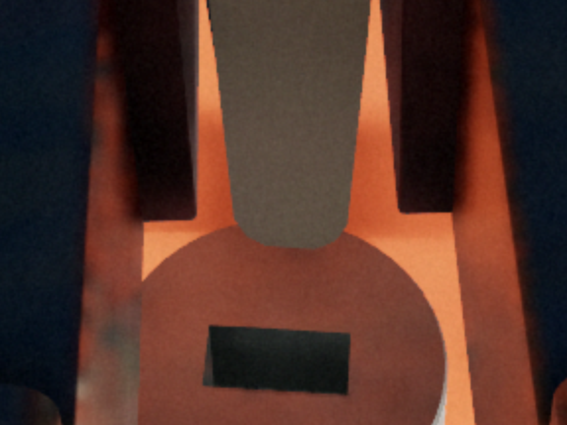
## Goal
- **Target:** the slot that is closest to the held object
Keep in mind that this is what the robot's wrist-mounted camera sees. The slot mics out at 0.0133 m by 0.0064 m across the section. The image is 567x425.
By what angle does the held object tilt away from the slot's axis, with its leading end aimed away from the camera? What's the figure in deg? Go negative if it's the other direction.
1.7
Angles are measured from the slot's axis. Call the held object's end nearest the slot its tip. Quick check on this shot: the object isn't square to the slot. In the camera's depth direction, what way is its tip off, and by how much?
Away from the camera, 1.7°
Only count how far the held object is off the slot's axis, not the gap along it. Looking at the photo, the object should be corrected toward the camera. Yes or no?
Yes
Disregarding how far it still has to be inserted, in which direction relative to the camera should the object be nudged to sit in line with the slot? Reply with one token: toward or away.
toward
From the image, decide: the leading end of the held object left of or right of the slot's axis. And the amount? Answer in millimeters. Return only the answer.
Right, 1.7 mm
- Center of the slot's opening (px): (277, 359)
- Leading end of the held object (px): (292, 231)
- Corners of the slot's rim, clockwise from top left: (209, 324), (350, 332), (347, 394), (202, 386)
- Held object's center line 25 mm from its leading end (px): (286, 52)
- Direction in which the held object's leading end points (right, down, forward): [0.03, 0.71, 0.71]
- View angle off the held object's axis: 32.9°
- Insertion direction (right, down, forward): [0.02, 0.73, 0.69]
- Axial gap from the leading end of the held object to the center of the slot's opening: 18.1 mm
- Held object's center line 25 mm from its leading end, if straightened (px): (288, 45)
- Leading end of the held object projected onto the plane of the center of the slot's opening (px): (294, 344)
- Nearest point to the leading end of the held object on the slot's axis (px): (273, 246)
